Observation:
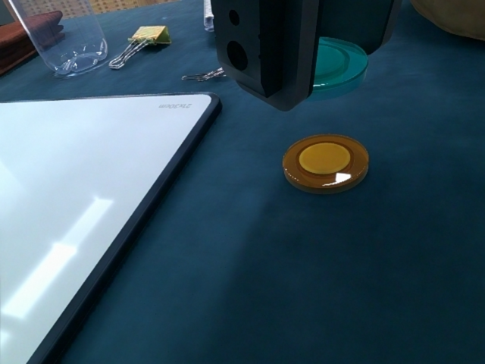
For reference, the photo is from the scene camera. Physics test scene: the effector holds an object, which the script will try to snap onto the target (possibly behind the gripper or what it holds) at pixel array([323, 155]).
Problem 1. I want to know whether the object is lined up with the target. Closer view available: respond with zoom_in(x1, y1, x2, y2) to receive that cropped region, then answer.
zoom_in(200, 0, 450, 250)
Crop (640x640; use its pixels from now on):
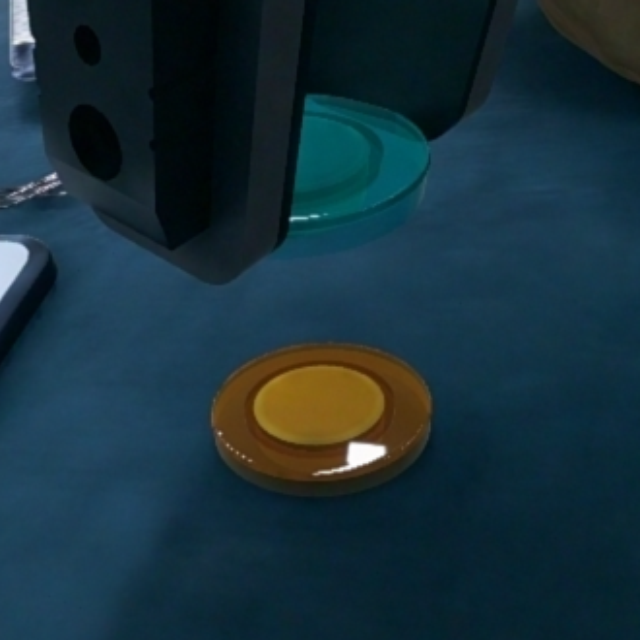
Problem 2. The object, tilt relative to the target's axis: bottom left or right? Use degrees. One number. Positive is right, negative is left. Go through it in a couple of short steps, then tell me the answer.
Bottom at [283, 197]
10 mm back along its center line: [285, 110]
If it were straight, that would be at [277, 108]
The difference has a component of 8.5 px right
At about 9.69 px/mm, that's 8.5 / 9.69 = 0.9 mm
Its top leans asin(0.9 / 10) = 5° that way, so its bottom points left
Answer: -5
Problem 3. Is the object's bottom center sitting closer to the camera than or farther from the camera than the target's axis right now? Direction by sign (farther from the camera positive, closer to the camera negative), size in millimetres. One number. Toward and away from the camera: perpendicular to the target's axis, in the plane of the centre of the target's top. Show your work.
Bottom at [283, 197], target at [316, 397]
Gap along the axis ≈ 32.0 mm
Pushed straight on, it lands at [297, 414]
Its miss has a component of 15.7 px closer to the camera
Scale that way ≈ 4.42 px/mm
Offset = 15.7 / 4.42 = 3.6 mm
Answer: -3.6
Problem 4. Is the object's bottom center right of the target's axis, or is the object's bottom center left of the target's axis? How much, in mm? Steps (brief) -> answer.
Bottom at [283, 197], target at [316, 397]
Gap along the axis ≈ 32.0 mm
Pushed straight on, it lands at [297, 414]
Its miss has a component of 20.0 px left
Scale that way ≈ 7.33 px/mm
Offset = 20.0 / 7.33 = 2.7 mm
Answer: left, 2.7 mm
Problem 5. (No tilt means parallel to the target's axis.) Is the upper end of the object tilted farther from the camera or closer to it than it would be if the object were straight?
closer
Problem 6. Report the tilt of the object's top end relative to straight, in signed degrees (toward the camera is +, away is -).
+4°
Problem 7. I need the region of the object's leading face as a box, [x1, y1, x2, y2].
[152, 136, 421, 271]
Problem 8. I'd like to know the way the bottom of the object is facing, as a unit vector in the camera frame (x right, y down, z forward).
[0.12, 0.69, 0.71]
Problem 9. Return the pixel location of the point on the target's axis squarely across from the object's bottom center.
[306, 180]
